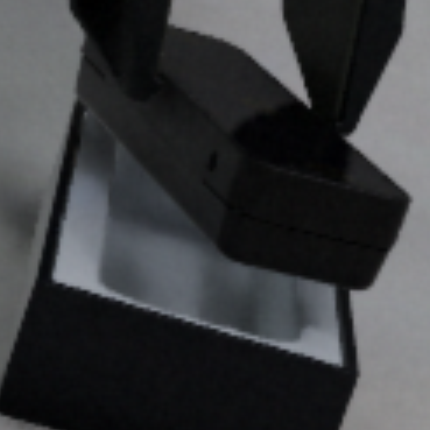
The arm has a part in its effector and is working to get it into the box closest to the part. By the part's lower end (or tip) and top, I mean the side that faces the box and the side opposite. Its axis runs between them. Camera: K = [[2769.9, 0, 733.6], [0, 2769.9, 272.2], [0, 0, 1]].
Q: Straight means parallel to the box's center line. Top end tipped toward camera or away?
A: away
